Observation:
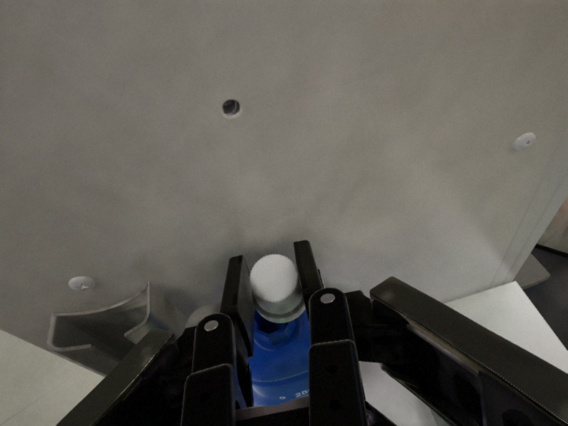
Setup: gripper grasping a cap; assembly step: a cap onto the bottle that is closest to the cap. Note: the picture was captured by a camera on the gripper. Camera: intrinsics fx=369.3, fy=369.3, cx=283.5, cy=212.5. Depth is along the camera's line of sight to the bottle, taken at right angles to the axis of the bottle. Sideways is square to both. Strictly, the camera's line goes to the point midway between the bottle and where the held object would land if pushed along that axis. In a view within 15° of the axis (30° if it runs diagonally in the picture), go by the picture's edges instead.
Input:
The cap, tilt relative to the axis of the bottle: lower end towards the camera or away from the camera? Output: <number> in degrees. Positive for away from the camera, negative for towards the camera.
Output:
+9

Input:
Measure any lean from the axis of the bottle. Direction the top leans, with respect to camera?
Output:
Toward the camera.

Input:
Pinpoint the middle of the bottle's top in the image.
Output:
(270, 315)

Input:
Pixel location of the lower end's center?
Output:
(280, 294)

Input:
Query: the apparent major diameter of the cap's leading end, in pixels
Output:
57

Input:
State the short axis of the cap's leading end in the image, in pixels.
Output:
55

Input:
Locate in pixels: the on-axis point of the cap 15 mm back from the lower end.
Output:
(275, 283)

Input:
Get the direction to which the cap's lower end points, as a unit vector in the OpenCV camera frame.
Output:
[0.13, 0.48, 0.87]

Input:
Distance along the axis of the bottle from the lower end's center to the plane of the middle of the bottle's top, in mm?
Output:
11.2 mm

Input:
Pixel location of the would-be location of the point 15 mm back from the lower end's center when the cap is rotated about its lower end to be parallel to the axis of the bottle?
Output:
(273, 278)

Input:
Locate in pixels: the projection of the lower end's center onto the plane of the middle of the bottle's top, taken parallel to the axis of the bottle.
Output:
(285, 304)

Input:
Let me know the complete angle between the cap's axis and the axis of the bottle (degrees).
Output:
9
